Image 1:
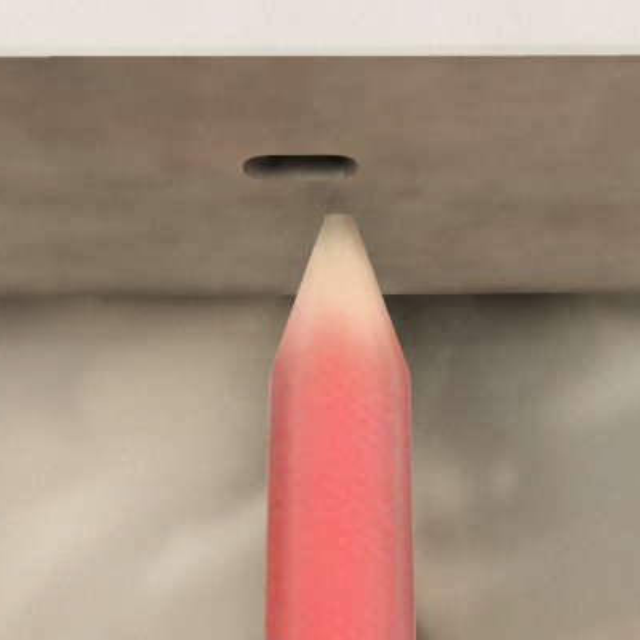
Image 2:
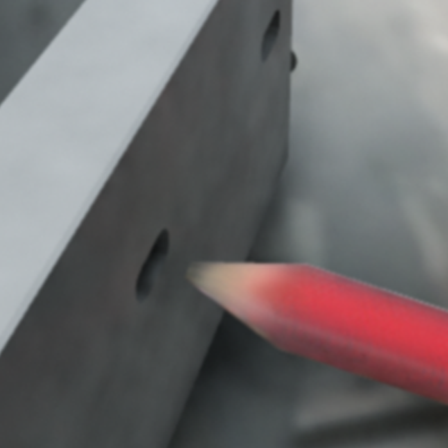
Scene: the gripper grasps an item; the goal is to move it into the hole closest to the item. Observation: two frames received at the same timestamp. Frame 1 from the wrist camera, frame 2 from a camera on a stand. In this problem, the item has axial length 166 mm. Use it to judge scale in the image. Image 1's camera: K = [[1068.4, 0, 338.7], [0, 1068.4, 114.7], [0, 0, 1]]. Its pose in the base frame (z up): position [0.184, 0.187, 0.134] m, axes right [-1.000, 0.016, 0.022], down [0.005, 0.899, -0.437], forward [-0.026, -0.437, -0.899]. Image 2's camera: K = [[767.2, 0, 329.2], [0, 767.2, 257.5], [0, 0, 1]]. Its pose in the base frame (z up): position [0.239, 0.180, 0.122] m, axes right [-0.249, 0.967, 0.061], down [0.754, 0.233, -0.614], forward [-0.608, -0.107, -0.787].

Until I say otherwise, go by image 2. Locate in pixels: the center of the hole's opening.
[153, 265]
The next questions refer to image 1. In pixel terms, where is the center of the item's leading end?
[339, 215]
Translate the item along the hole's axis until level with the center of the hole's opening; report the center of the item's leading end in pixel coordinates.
[338, 186]
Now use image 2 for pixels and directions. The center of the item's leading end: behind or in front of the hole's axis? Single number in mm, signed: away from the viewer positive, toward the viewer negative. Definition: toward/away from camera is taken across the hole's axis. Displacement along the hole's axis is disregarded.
5.9
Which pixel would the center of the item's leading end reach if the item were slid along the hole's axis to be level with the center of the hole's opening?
[167, 265]
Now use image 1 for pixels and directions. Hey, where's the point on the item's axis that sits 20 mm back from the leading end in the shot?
[339, 432]
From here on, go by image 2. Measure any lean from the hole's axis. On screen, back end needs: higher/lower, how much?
Higher, 4.3°
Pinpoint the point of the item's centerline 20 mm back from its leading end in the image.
[327, 316]
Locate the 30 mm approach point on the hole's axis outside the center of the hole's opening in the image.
[378, 321]
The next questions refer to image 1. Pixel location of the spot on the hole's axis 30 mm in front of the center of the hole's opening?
[300, 508]
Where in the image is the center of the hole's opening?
[300, 168]
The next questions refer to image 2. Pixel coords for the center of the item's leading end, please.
[188, 270]
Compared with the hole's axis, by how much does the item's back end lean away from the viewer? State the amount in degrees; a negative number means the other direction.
5.2
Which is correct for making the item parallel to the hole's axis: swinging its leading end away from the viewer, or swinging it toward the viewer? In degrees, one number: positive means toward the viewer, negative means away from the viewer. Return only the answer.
-5.2
